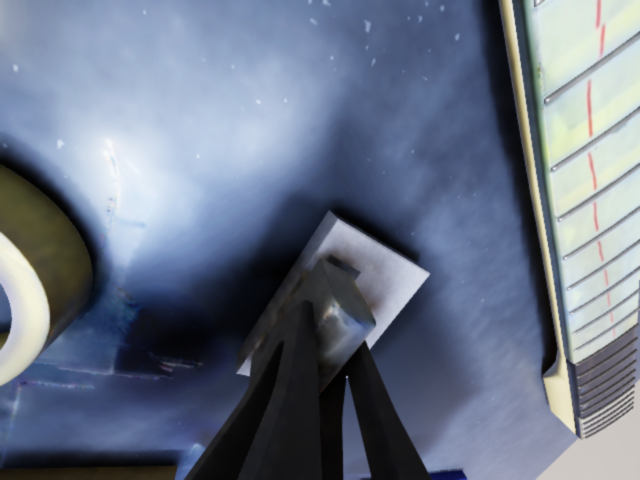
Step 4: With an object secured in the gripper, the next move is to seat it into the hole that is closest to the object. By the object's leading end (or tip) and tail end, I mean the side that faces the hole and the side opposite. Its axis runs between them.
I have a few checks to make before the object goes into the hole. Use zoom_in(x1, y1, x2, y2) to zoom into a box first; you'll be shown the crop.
zoom_in(170, 170, 410, 410)
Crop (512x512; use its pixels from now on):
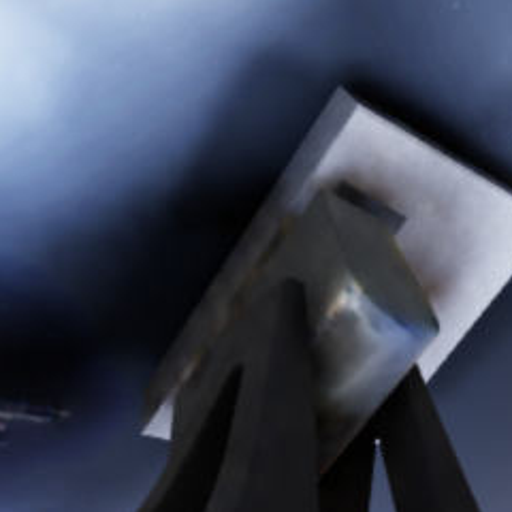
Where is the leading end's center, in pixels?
(279, 314)
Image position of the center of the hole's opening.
(301, 309)
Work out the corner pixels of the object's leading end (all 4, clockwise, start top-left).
(319, 186), (395, 225), (247, 419), (173, 397)
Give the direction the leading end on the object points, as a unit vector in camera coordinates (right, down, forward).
[-0.17, -0.41, 0.90]
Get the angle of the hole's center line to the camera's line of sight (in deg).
42°
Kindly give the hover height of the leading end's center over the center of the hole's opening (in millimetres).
3.2 mm
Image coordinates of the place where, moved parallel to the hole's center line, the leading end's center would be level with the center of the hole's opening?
(277, 305)
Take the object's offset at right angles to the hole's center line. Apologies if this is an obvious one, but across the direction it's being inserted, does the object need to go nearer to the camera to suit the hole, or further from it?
further
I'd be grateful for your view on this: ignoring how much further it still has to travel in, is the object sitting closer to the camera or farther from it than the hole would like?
closer
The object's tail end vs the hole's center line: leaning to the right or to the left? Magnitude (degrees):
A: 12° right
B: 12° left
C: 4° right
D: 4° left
D
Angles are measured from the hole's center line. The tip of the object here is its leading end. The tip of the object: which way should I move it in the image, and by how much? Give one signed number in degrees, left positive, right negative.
4°
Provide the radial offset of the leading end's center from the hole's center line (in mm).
6.0 mm
